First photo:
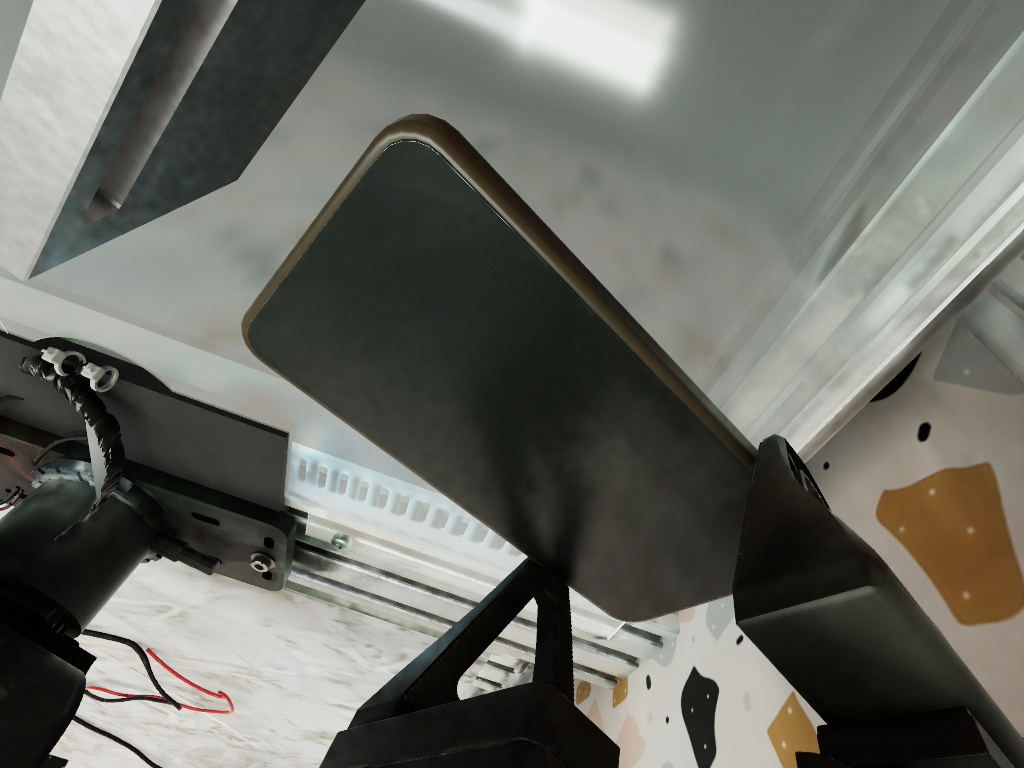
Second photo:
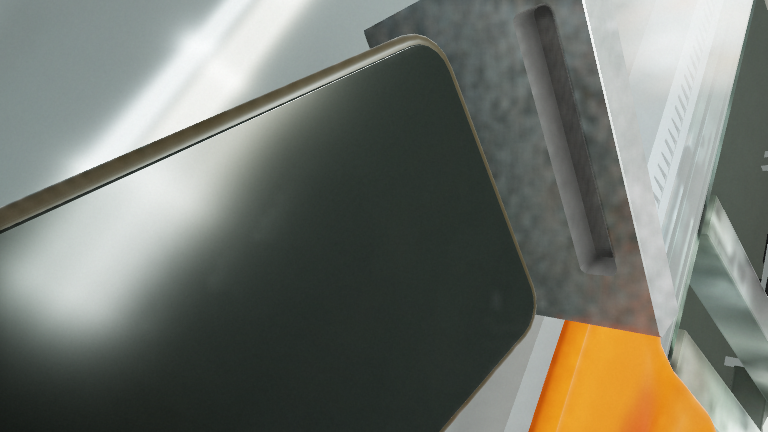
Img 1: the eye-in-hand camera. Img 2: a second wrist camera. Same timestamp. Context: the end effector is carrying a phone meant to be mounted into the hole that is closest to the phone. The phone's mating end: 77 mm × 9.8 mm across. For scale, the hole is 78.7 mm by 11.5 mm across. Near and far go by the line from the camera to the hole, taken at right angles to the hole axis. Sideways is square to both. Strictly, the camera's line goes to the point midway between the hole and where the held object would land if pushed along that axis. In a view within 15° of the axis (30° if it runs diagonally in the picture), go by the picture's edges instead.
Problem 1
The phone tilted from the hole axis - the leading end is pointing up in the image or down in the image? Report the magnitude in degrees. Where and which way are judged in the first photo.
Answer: down, 3°

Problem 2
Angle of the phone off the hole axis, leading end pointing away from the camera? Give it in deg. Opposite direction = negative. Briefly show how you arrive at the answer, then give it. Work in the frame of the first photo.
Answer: Leading end at (307, 230)
50 mm back along its center line: (475, 375)
If it were straight, that would be at (467, 383)
The difference has a component of 0.9 px toward the camera
At about 1.2 px/mm, that's 0.9 / 1.2 = 0.8 mm
Its back end leans asin(0.8 / 50) = 1° that way, so its leading end points away from the camera
Final answer: 1

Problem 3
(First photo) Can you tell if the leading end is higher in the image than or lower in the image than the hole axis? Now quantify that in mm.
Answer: lower, 1.8 mm

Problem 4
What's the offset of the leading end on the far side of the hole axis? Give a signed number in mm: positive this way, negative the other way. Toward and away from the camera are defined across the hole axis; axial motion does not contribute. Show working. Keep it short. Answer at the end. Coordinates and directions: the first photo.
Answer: The first photo: leading end at (307, 230), hole at (171, 86)
The second photo: leading end at (483, 184), hole at (567, 152)
Let g be the gap along the axis, d the offset away from the first photo's camera, and s the offset downward in the first photo
s ≈ 1.8 mm
In the first photo it looks 32.3 mm out along the axis: 0.94 g + 0.34 d = 32.3
In the second photo it looks -5.9 mm across the axis (down is positive): -0.89 d - 0.46 s = -5.9
Solving: g = 32.3 mm, d = 5.7 mm
Final answer: 5.7

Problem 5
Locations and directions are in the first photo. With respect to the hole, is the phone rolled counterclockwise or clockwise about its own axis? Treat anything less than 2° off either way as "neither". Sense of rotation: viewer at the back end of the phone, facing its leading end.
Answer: neither

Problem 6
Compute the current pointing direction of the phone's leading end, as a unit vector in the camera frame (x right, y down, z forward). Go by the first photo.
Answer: [-0.70, -0.62, -0.34]

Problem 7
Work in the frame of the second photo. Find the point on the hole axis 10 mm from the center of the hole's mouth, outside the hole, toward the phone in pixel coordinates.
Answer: (549, 166)

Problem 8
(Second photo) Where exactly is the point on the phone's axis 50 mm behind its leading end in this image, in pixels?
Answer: (326, 306)

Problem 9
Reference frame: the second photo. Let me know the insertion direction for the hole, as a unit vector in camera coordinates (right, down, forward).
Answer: [0.70, -0.44, 0.56]

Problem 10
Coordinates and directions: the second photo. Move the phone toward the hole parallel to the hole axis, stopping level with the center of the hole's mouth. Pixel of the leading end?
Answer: (551, 138)

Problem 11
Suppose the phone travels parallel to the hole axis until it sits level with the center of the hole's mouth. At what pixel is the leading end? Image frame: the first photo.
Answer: (173, 102)

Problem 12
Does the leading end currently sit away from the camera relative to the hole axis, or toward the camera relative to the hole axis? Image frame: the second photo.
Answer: away
